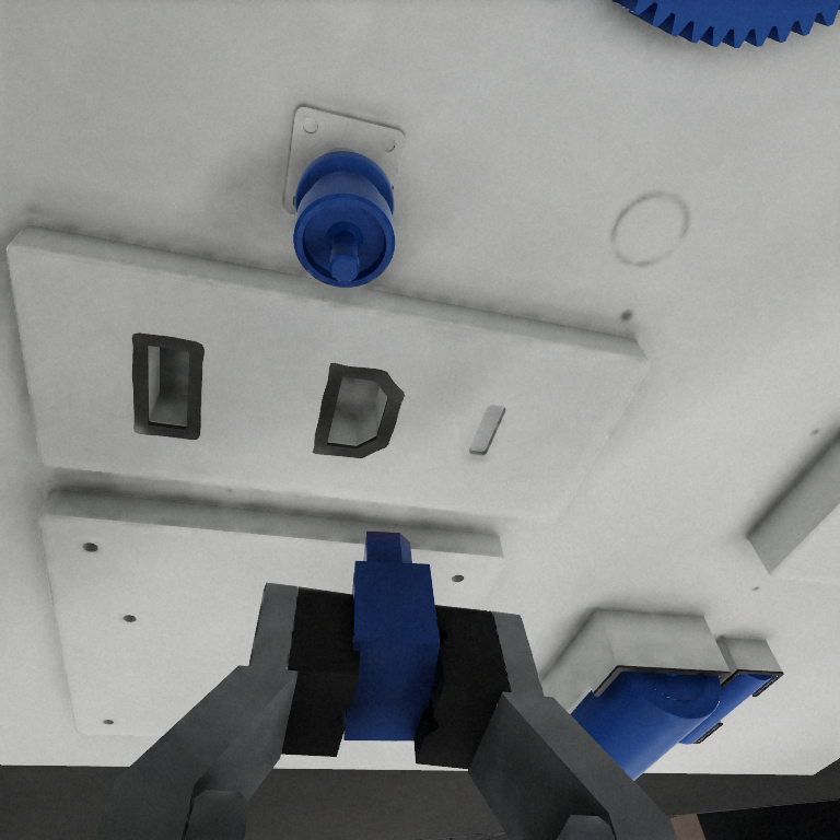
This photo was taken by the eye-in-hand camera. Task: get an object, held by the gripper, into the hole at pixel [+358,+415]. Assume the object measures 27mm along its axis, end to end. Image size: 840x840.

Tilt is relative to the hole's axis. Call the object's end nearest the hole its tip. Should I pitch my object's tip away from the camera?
No.
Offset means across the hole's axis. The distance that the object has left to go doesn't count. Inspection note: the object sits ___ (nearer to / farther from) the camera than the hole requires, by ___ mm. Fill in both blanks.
Farther from, 12.0 mm
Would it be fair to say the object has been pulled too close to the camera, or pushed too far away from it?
pushed
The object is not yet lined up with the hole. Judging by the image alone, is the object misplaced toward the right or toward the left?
Toward the right
